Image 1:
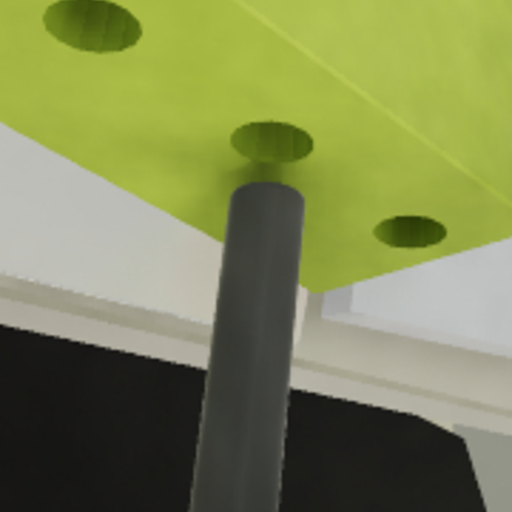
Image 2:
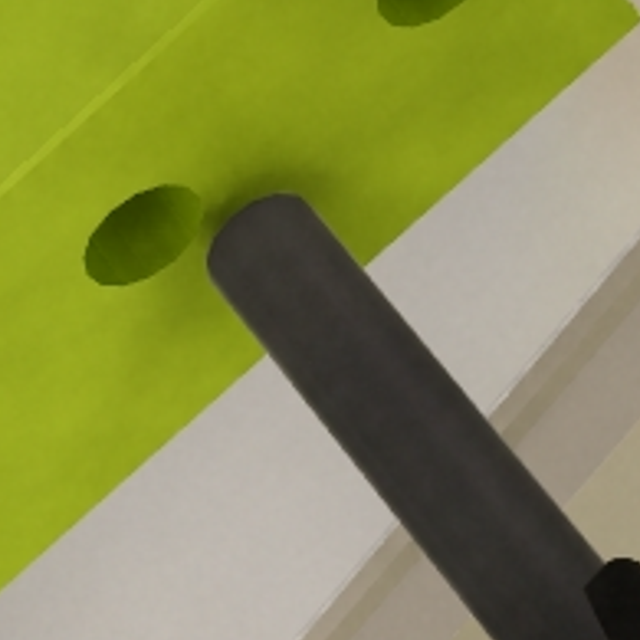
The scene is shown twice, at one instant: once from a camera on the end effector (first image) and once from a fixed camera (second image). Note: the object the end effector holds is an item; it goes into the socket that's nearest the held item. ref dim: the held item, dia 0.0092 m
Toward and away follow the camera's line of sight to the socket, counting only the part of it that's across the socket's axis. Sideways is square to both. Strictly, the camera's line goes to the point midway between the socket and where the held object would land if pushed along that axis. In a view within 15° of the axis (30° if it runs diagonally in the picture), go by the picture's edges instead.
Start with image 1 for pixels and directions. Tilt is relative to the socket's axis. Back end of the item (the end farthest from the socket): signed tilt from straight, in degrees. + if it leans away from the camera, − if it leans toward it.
2°

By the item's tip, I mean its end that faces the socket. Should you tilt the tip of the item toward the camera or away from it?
away

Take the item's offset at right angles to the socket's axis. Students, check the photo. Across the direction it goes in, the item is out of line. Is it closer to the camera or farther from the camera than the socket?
Farther

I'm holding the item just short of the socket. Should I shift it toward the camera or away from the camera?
I should shift it toward the camera.
